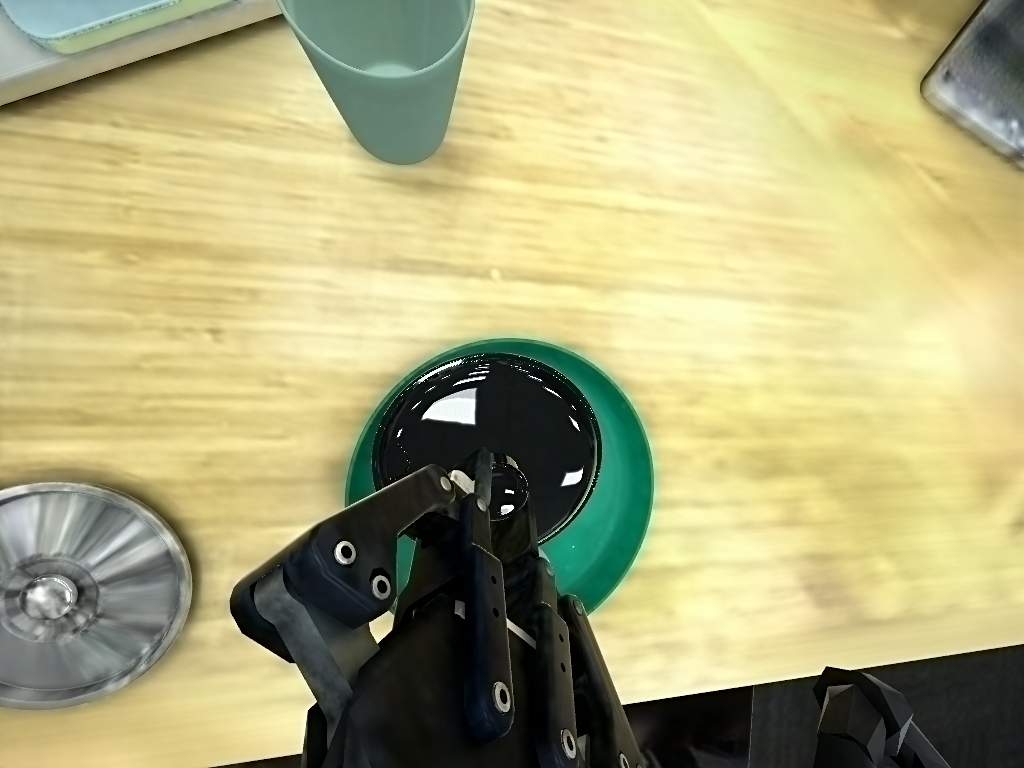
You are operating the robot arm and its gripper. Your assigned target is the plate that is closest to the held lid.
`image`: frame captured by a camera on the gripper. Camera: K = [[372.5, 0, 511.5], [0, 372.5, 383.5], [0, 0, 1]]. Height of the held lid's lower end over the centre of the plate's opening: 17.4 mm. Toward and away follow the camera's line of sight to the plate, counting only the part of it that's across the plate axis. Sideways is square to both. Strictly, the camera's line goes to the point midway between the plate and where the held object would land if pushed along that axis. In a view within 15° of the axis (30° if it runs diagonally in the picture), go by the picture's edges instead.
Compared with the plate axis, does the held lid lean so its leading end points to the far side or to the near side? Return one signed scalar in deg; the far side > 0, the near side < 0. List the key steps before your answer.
Leading end at (491, 464)
20 mm back along its center line: (495, 485)
If it were straight, that would be at (497, 475)
The difference has a component of 7.8 px to the far side
At about 2.01 px/mm, that's 7.8 / 2.01 = 3.9 mm
Its tail end leans asin(3.9 / 20) = 11° that way, so its leading end points to the near side
So: -11

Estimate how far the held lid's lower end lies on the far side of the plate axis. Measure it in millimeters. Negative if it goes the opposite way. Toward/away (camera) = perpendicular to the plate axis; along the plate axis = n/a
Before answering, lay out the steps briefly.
Leading end at (491, 464), plate at (512, 496)
Gap along the axis ≈ 17.4 mm
Pushed straight in, it lands at (487, 456)
Its miss has a component of 47.1 px to the near side
Scale that way ≈ 1.66 px/mm
Offset = 47.1 / 1.66 = 28.4 mm
So: -28.4

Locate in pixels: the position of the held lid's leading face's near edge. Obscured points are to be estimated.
(432, 367)

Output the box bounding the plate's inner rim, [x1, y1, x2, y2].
[349, 342, 651, 645]

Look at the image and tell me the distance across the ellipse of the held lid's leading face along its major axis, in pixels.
231 px

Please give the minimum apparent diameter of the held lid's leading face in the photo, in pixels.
203 px

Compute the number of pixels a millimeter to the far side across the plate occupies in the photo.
1.6

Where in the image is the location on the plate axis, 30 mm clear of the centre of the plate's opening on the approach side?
(524, 516)

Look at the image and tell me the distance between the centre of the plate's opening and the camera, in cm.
22.8 cm

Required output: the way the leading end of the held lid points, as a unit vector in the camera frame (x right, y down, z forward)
[-0.14, -0.29, 0.95]
